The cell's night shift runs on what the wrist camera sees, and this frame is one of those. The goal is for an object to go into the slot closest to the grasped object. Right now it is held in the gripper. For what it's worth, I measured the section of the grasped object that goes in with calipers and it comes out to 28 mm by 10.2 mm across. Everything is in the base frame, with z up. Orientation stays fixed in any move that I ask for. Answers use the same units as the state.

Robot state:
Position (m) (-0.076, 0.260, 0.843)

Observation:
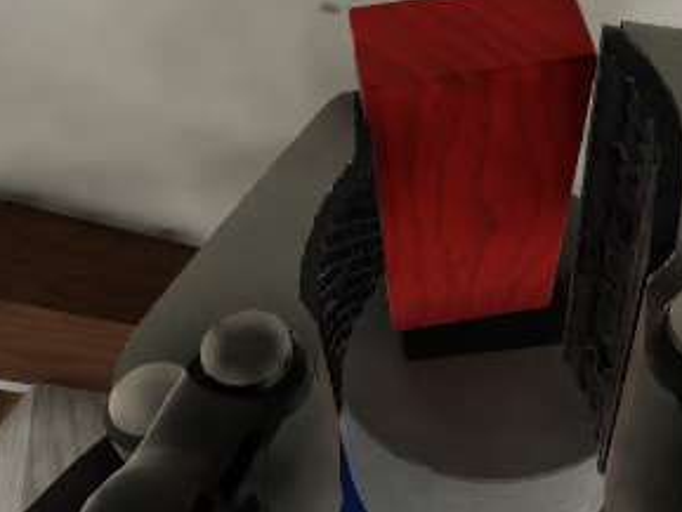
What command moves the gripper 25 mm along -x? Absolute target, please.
(-0.101, 0.260, 0.843)
